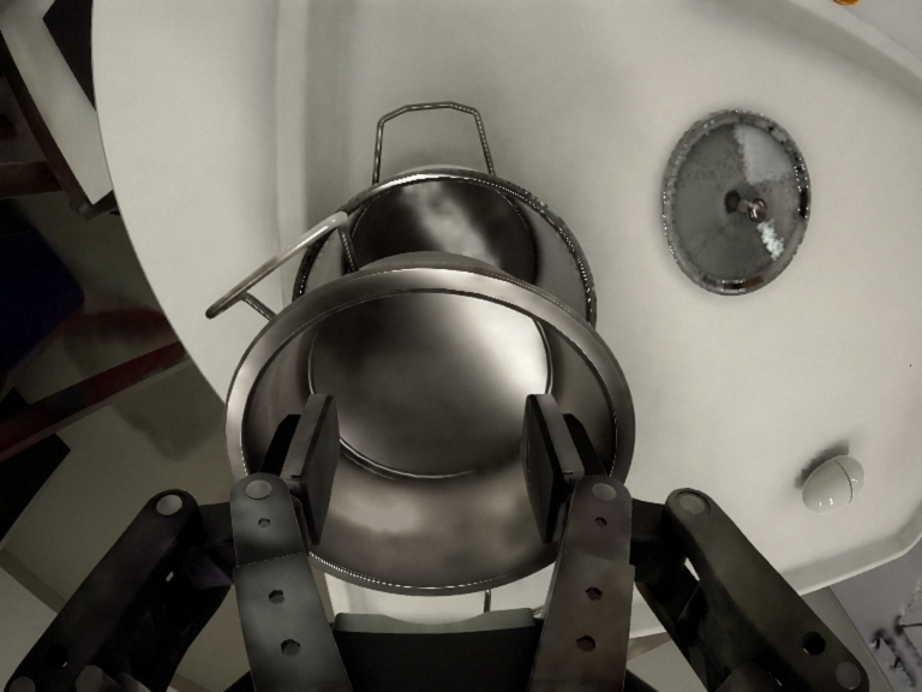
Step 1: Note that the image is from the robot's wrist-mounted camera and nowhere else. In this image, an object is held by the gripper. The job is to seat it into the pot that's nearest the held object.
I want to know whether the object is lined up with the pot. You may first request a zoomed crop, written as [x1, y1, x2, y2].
[130, 0, 640, 510]
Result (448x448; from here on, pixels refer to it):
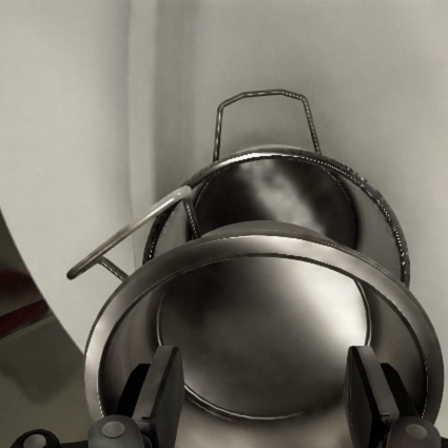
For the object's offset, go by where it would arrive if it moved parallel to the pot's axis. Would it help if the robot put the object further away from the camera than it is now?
No
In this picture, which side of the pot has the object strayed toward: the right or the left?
It has strayed toward the left.
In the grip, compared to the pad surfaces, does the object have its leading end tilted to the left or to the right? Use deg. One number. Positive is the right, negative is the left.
1
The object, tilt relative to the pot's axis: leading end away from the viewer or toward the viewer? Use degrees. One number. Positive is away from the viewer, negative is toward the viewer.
1
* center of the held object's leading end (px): (263, 334)
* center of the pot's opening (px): (276, 289)
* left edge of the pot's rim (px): (149, 293)
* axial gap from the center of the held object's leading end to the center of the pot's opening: 0.3 cm
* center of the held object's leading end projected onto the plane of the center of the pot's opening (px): (263, 331)
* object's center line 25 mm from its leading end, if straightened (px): (263, 375)
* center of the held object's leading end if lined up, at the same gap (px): (276, 292)
